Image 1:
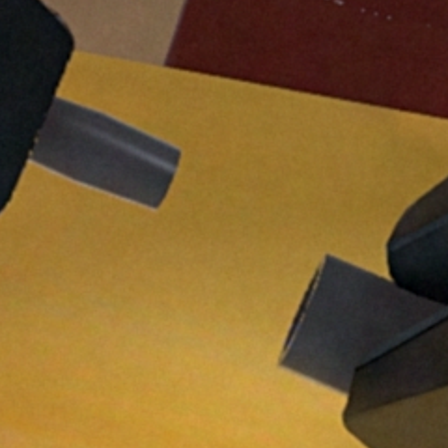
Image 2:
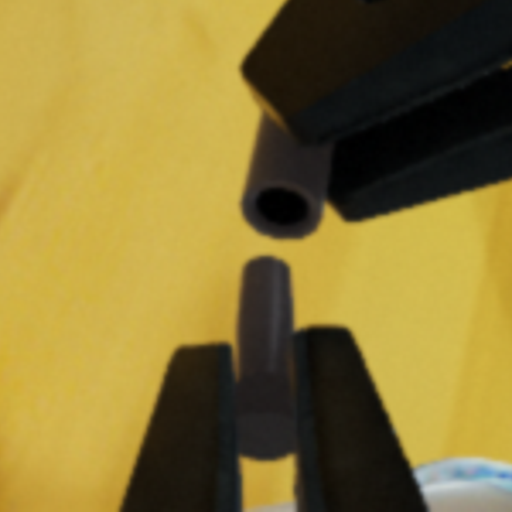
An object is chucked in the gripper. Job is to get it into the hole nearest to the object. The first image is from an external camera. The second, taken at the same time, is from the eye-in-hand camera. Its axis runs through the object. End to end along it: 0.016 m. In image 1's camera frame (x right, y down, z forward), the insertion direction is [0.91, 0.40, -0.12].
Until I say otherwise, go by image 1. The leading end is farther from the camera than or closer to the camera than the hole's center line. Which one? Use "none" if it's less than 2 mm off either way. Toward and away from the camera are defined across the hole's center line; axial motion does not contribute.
none
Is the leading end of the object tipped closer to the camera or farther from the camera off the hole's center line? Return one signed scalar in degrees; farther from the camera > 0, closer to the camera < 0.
9.4
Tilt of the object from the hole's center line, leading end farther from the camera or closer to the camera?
Farther
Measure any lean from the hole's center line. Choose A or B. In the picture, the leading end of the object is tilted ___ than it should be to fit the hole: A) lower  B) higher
B
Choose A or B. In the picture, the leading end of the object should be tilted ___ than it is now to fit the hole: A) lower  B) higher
A
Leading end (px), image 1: (167,179)
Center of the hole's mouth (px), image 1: (302,311)
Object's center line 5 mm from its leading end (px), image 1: (100,152)
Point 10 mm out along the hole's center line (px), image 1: (167,252)
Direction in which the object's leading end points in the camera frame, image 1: [0.93, 0.37, 0.04]
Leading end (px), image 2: (266,272)
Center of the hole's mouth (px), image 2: (281,210)
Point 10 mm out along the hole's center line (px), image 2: (264,289)
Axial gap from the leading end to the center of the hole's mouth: 12 mm
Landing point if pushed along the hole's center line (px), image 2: (286,177)
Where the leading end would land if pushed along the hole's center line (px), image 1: (329,249)
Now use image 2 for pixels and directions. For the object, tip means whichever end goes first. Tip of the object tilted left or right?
Left
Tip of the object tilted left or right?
Left
